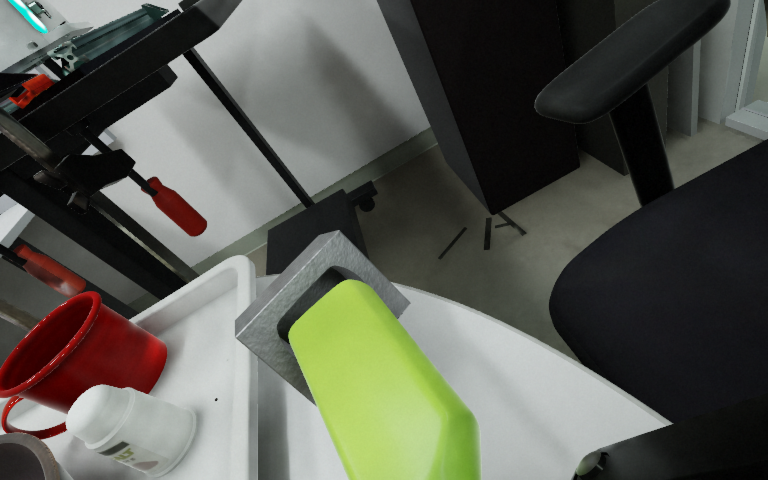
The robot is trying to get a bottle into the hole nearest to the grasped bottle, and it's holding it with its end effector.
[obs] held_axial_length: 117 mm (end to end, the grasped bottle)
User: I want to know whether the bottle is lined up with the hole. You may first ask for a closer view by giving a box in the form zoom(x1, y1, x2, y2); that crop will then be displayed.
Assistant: zoom(160, 70, 570, 480)
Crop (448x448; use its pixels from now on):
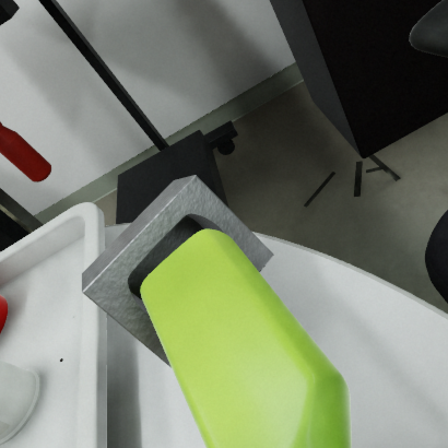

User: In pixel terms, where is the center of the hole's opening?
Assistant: (183, 268)

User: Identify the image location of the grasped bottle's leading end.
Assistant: (190, 271)

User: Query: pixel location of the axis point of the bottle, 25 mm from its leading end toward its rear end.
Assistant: (214, 310)

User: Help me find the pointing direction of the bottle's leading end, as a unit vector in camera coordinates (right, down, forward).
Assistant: [-0.46, -0.44, 0.77]

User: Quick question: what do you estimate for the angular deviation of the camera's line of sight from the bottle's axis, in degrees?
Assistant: 44

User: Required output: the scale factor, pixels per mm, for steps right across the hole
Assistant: 2.2

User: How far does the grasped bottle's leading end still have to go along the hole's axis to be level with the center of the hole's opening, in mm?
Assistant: 9.1 mm

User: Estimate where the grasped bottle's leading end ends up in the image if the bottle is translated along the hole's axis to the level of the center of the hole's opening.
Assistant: (185, 268)

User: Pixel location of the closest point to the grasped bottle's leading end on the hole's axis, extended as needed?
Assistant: (188, 271)

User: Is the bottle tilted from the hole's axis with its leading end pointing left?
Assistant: Yes

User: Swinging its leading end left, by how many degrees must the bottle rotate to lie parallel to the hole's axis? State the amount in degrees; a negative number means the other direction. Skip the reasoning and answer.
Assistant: -9

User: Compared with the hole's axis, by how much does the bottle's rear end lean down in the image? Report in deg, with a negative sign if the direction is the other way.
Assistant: 28

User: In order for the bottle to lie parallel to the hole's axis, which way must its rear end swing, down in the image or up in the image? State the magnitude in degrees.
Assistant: 28° up

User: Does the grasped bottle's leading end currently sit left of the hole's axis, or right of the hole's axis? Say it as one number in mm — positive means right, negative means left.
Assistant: 0.7
